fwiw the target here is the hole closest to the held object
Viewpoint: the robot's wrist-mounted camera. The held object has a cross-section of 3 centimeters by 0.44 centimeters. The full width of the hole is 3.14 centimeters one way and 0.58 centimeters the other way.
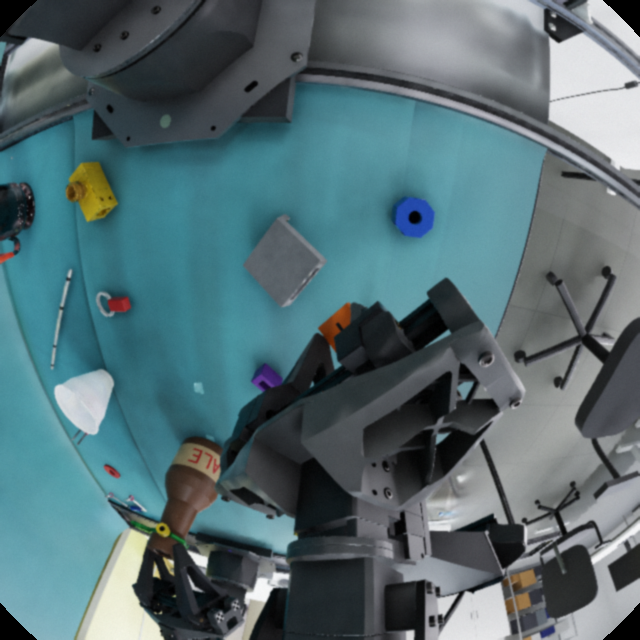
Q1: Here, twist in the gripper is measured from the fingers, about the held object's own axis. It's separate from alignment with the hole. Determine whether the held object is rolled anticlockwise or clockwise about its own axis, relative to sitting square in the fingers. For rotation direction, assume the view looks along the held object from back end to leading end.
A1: Anticlockwise
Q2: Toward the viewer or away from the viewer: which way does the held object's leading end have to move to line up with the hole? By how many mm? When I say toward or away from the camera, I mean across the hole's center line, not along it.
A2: Hard to tell from this view: somewhere between 2.0 mm toward and 9.0 mm away. A closer look or another angle would help.
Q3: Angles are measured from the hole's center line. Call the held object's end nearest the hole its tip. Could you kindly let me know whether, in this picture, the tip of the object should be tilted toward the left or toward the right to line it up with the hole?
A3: The tip should be tilted toward the left.
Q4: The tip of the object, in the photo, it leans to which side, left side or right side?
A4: right
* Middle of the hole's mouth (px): [304, 284]
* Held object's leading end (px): [332, 315]
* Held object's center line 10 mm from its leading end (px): [341, 326]
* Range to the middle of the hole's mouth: 21.1 cm
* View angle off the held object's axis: 82.6°
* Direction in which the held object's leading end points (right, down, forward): [-0.59, -0.79, 0.14]
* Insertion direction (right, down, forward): [-0.68, -0.72, 0.16]
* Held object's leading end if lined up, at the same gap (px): [333, 314]
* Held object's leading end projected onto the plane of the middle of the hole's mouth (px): [303, 285]
